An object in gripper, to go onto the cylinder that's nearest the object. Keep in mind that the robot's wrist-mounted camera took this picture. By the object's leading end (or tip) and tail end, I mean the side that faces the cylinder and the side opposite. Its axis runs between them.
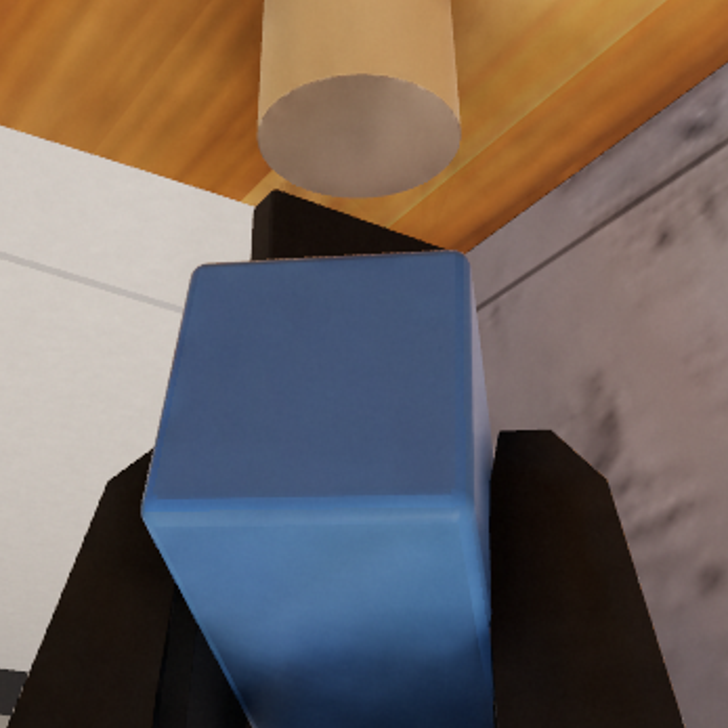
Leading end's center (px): (368, 424)
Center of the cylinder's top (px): (359, 141)
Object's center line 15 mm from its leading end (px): (360, 541)
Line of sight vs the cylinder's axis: 53 degrees
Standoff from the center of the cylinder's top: 42 mm
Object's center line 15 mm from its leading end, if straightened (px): (371, 553)
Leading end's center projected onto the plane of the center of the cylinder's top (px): (363, 141)

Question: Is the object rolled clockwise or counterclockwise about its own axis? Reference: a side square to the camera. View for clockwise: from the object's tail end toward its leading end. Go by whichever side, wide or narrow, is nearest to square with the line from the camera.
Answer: Counterclockwise

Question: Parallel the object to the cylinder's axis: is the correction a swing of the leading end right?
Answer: No

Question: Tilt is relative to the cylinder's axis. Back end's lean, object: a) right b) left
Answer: b

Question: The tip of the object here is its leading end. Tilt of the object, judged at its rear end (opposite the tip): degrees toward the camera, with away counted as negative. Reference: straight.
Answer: 11°

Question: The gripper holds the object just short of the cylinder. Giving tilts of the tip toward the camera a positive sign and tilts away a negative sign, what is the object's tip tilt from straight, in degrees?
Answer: -11°
